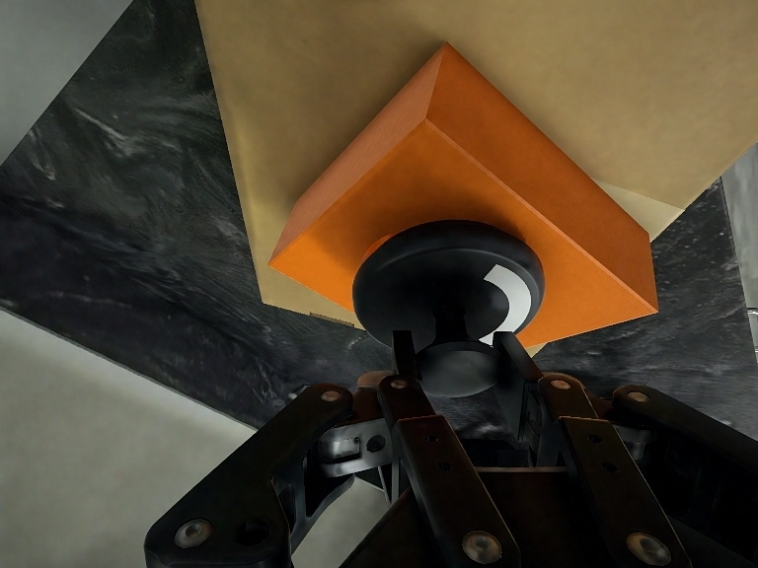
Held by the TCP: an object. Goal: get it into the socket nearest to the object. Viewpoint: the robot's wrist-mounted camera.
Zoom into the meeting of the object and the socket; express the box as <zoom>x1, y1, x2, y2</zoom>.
<zoom>290, 70, 730, 510</zoom>
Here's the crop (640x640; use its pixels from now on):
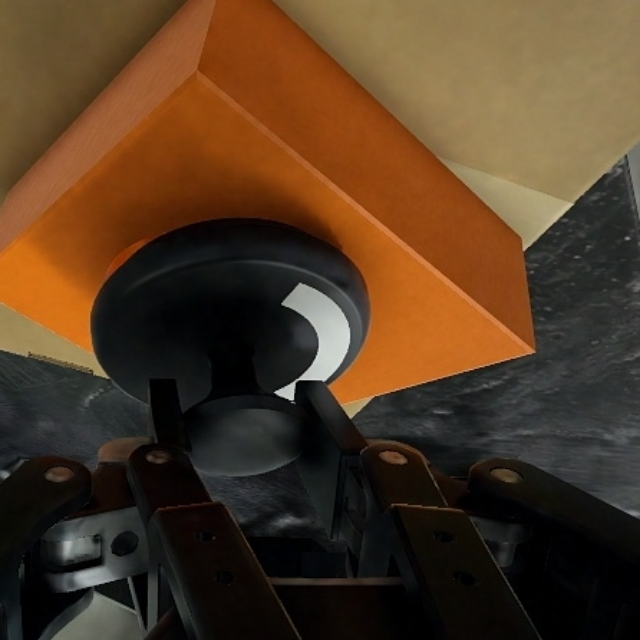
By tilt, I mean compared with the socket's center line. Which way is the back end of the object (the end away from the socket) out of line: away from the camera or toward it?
Toward it
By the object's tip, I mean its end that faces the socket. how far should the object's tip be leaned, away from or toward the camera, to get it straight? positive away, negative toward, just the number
-7°
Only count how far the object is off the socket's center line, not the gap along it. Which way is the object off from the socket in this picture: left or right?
right
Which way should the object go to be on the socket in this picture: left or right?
left
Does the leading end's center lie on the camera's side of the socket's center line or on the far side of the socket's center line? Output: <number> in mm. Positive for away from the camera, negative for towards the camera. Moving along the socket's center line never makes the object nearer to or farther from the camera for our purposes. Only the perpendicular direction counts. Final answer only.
-18.1
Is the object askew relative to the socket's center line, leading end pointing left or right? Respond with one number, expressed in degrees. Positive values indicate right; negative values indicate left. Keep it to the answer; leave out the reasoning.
-13
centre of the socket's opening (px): (221, 311)
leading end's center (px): (224, 306)
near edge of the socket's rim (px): (235, 231)
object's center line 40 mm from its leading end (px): (240, 430)
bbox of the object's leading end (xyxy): [106, 217, 346, 374]
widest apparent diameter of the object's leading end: 240 px
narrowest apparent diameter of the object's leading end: 154 px
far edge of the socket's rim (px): (210, 369)
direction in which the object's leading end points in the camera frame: [0.00, -0.76, 0.64]
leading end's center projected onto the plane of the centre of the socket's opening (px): (229, 277)
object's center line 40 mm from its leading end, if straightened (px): (201, 435)
